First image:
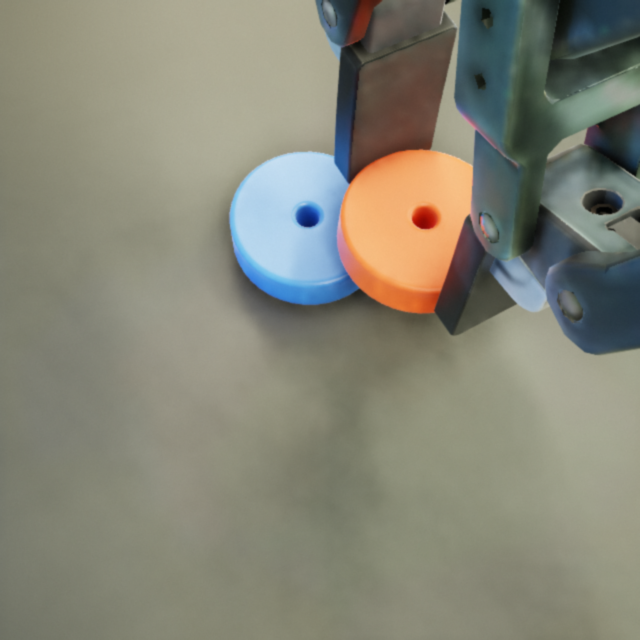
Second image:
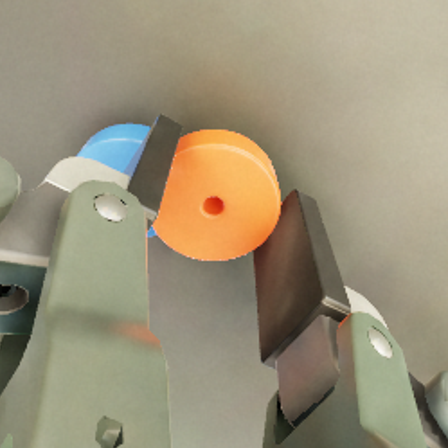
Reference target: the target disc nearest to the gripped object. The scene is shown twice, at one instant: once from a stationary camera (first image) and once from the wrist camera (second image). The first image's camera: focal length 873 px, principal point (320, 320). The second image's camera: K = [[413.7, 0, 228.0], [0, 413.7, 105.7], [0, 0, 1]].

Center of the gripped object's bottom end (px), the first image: (416, 243)
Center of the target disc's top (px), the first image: (307, 215)
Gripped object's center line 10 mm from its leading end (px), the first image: (424, 217)
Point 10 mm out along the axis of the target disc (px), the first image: (307, 189)
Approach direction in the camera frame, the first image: [-0.01, 0.43, 0.90]
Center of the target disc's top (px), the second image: (128, 192)
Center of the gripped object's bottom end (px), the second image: (214, 186)
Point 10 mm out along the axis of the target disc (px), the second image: (119, 214)
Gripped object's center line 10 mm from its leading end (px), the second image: (213, 207)
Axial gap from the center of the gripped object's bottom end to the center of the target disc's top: 2.0 mm
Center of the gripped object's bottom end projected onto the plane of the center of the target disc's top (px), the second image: (214, 181)
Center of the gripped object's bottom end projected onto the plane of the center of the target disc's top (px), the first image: (415, 248)
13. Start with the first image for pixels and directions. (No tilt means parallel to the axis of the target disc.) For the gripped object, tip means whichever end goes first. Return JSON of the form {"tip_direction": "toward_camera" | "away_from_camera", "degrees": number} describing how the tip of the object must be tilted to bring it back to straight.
{"tip_direction": "away_from_camera", "degrees": 2}
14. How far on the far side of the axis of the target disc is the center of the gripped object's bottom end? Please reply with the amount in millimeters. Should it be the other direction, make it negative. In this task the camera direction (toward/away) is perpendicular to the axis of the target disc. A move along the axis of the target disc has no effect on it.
-5.9
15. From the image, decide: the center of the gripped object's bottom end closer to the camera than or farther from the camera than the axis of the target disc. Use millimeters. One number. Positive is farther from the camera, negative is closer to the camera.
-5.9
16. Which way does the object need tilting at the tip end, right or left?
Right
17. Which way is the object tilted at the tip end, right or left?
Left
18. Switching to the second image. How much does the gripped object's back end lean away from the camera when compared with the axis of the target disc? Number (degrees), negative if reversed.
-3
